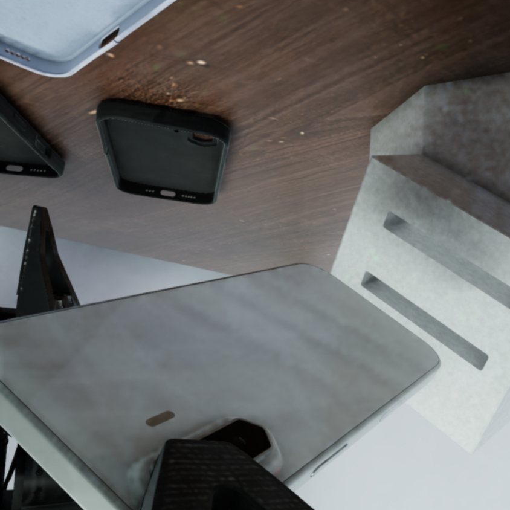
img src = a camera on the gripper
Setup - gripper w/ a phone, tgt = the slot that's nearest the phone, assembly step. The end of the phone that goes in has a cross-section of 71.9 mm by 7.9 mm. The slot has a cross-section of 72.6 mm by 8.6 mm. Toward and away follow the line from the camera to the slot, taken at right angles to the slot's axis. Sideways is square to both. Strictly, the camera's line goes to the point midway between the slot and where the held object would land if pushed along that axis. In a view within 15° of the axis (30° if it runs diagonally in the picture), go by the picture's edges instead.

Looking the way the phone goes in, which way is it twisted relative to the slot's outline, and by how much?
Clockwise, 4°
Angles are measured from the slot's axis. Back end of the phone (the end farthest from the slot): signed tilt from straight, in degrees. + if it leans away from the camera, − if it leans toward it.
-12°
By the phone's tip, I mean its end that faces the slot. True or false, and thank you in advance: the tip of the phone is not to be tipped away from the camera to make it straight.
True
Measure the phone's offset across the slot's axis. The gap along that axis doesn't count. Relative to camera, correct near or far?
Far
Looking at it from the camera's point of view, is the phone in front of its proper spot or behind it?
front
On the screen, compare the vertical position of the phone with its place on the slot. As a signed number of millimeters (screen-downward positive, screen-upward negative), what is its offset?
-9 mm
